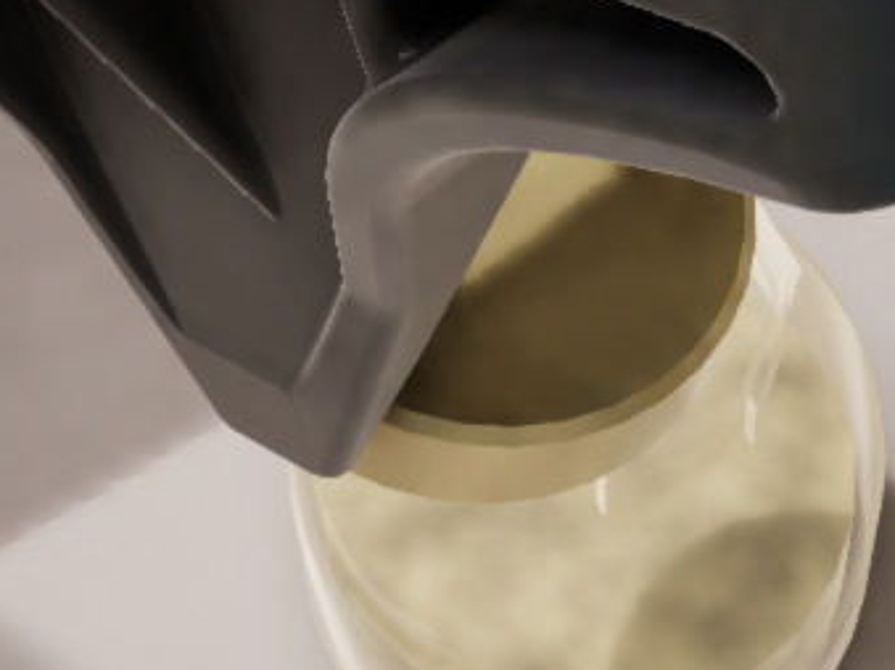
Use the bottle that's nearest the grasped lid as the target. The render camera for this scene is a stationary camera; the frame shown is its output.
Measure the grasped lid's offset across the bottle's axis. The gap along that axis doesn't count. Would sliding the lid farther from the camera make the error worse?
No
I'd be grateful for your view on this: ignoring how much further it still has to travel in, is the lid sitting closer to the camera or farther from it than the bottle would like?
closer
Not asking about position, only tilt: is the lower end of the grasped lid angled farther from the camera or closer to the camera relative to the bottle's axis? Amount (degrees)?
2 degrees farther
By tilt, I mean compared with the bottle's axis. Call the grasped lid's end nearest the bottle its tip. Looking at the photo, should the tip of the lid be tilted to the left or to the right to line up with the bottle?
To the right.
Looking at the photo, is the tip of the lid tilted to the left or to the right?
To the left.
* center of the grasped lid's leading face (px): (467, 258)
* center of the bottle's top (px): (586, 286)
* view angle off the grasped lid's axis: 29 degrees
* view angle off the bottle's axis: 29 degrees
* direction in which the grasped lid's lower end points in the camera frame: [-0.20, 0.45, 0.87]
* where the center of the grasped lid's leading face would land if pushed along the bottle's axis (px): (472, 341)
